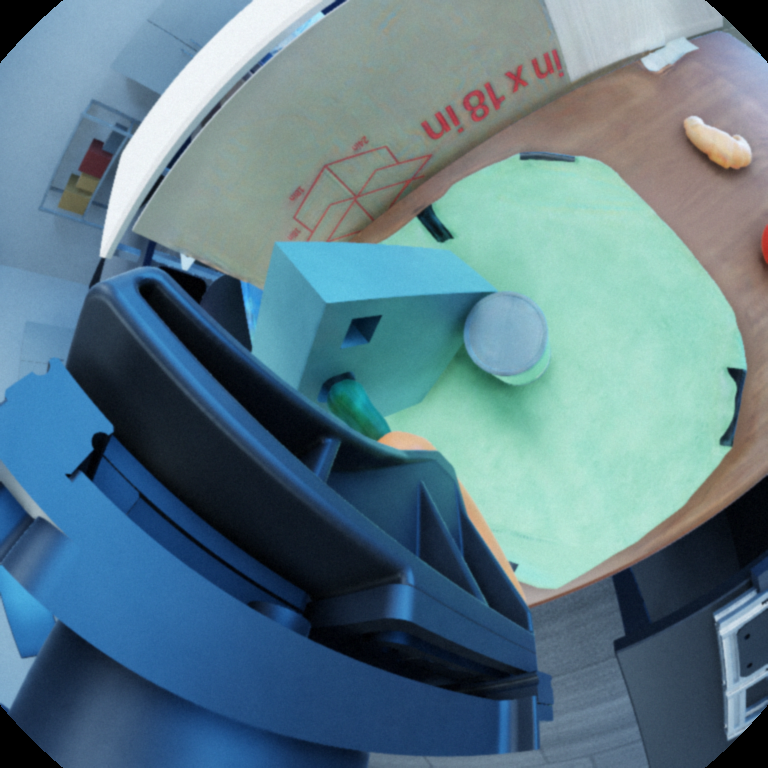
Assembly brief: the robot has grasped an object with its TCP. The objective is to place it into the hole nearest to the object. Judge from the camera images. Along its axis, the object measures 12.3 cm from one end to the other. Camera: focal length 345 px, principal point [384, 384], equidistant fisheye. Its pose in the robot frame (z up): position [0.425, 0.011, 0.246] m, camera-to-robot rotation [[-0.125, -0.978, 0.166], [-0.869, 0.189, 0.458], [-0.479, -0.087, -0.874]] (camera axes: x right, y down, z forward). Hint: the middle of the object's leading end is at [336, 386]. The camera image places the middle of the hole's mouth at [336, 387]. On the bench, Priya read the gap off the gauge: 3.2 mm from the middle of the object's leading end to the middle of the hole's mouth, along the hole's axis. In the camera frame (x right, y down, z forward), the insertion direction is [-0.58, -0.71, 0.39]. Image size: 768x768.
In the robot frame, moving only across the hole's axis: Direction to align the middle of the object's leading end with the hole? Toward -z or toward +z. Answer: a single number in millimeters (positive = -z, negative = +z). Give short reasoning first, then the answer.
Move to the right ≈ -0.2 mm, along [0.50, -0.75, -0.43]
Move further from the camera ≈ 6.7 mm, along [-0.24, 0.36, -0.90]
z: -0.2 × -0.43 + 6.7 × -0.9 = -5.9 mm
Final answer: 5.9

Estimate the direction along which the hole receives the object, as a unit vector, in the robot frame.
[0.84, 0.55, 0.00]

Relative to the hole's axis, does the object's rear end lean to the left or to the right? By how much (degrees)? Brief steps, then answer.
Leading end at [336, 386]
30 mm back along its center line: [380, 440]
If it were straight, that would be at [376, 441]
The difference has a component of 3.4 px to the right
At about 2.5 px/mm, that's 3.4 / 2.5 = 1.4 mm
Its rear end leans asin(1.4 / 30) = 3° that way, so its leading end points to the left
Final answer: Right, 3 degrees

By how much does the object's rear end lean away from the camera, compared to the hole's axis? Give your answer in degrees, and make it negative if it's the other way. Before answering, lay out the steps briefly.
Leading end at [336, 386]
30 mm back along its center line: [380, 440]
If it were straight, that would be at [376, 441]
The difference has a component of 2.1 px further from the camera
At about 0.69 px/mm, that's 2.1 / 0.69 = 3.0 mm
Its rear end leans asin(3.0 / 30) = 6° that way, so its leading end points nearer to the camera
Final answer: 6

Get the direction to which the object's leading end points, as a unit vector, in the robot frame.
[0.83, 0.54, 0.11]

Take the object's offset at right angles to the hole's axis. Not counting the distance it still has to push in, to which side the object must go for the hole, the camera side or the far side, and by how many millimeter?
To the far side, 6.7 mm.

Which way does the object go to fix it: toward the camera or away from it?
Away from the camera, 6.7 mm.

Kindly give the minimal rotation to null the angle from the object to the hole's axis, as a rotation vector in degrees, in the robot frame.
[-3, 5, 0]

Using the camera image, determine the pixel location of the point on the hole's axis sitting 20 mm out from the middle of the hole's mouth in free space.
[361, 421]

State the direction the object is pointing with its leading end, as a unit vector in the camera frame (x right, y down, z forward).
[-0.63, -0.72, 0.29]

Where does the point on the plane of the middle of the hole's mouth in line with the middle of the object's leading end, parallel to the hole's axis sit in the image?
[332, 381]
